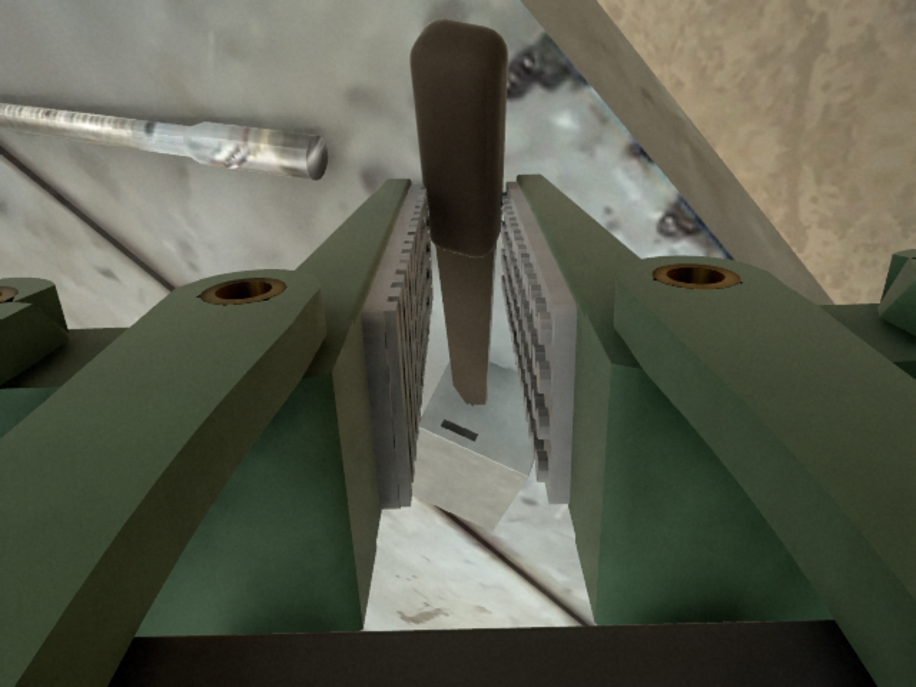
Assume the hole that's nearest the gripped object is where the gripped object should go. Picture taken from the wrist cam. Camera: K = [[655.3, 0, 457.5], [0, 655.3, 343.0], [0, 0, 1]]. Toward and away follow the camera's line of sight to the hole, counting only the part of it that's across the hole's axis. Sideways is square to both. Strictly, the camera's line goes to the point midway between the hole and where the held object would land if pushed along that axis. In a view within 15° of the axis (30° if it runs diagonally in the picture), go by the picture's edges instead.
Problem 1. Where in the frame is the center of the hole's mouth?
(459, 430)
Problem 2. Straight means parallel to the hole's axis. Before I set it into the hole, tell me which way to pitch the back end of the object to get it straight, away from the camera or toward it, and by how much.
Away from the camera by 15°
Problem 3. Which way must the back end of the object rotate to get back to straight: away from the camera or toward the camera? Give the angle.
Away from the camera, 15°
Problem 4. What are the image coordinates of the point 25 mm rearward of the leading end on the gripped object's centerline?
(468, 362)
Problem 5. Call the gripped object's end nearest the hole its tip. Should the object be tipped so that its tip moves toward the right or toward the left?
Its tip should move toward the left.
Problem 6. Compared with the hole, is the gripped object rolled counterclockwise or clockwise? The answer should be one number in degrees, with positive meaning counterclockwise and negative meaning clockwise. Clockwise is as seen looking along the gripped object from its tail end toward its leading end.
1
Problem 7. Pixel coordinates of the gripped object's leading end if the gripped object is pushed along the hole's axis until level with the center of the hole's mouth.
(457, 431)
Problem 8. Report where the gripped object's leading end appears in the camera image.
(470, 402)
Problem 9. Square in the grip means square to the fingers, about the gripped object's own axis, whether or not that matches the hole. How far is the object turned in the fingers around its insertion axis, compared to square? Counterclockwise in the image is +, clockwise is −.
-21°
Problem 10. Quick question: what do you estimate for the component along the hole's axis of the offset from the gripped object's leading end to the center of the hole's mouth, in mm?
16.2 mm
